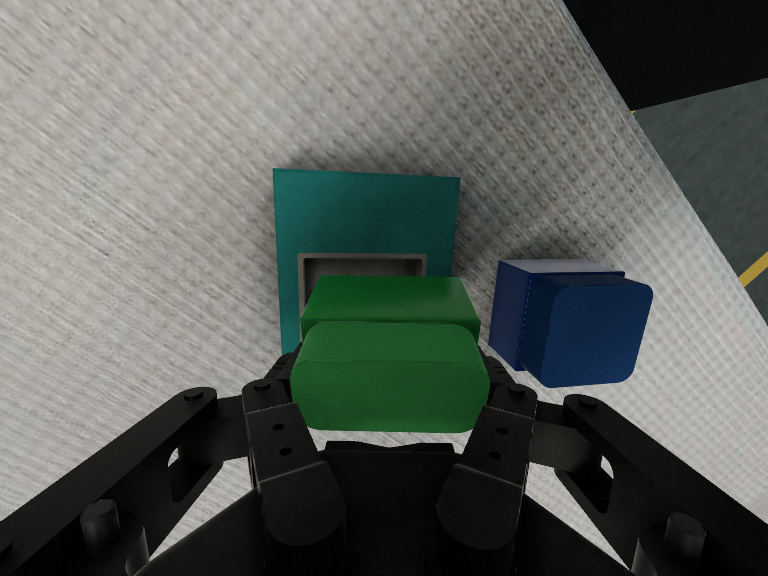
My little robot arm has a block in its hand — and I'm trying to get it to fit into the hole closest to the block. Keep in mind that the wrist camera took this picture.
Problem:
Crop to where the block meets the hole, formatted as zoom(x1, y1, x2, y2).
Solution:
zoom(240, 210, 510, 480)
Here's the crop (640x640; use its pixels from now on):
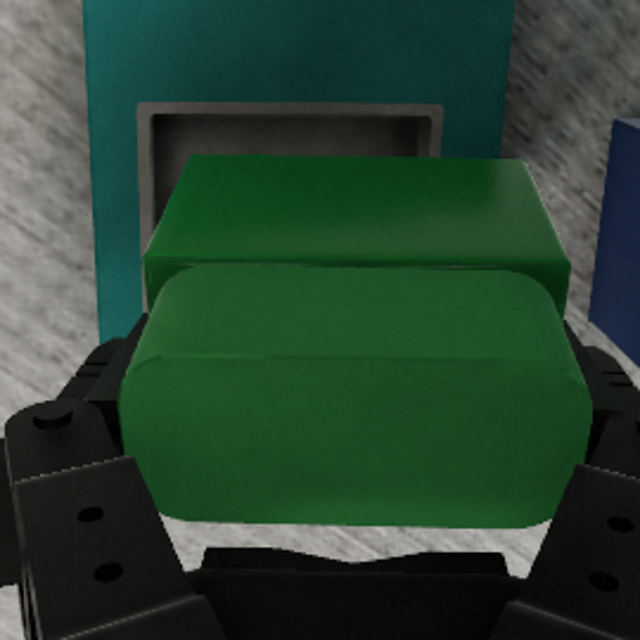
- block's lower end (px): (354, 299)
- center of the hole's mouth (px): (291, 247)
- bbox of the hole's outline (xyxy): [148, 113, 432, 375]
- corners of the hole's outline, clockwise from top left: (148, 113), (432, 115), (414, 362), (156, 375)
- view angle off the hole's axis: 22 degrees
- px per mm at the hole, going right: 4.2
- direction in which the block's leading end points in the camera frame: [0.02, -0.42, 0.91]
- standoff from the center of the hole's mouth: 31.5 mm
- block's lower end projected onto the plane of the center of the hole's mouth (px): (330, 244)
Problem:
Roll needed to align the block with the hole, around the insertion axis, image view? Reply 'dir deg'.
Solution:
cw 2
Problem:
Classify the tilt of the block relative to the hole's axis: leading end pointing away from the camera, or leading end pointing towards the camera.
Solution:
towards
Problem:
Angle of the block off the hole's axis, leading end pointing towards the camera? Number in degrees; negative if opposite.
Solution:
5
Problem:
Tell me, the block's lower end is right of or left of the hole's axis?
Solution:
right
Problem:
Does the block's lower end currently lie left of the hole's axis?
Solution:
no
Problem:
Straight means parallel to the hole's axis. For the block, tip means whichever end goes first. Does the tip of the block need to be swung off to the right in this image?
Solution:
No.
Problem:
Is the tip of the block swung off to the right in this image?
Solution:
Yes.
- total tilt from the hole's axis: 14 degrees
